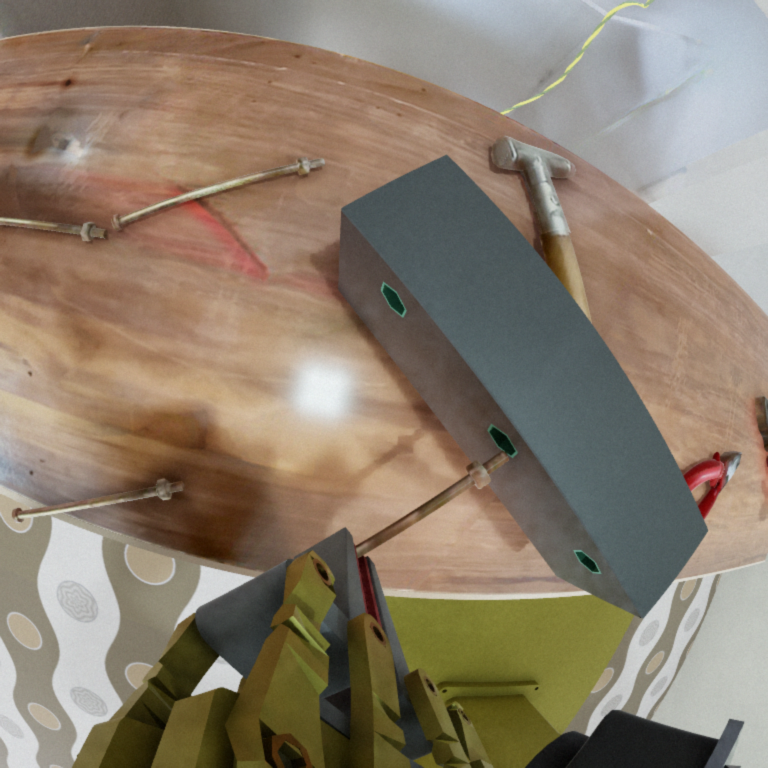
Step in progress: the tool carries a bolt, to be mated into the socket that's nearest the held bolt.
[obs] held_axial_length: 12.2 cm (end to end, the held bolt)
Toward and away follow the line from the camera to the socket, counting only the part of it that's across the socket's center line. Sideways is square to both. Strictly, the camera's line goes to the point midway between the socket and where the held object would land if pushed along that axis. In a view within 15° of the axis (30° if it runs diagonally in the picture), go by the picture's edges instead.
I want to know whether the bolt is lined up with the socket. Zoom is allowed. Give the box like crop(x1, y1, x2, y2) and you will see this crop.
crop(400, 400, 540, 540)
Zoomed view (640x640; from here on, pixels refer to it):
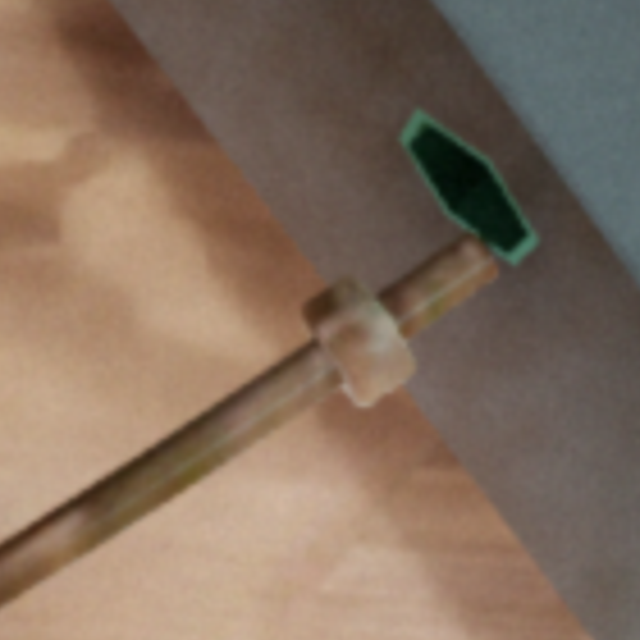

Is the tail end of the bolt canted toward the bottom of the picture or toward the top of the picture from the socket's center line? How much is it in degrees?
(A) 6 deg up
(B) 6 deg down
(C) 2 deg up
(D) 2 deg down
A

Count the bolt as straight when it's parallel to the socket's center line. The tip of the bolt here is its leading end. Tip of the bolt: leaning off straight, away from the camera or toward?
Toward

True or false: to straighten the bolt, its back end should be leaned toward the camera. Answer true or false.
true

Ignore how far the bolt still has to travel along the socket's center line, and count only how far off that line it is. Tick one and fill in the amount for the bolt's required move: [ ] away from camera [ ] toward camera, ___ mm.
Toward camera, 2 mm

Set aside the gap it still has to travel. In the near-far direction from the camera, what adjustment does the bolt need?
Move it nearer the camera.
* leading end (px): (482, 252)
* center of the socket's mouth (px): (467, 188)
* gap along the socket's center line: 2 mm
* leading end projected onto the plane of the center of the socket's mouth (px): (498, 238)
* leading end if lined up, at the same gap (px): (451, 203)
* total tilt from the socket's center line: 9 deg
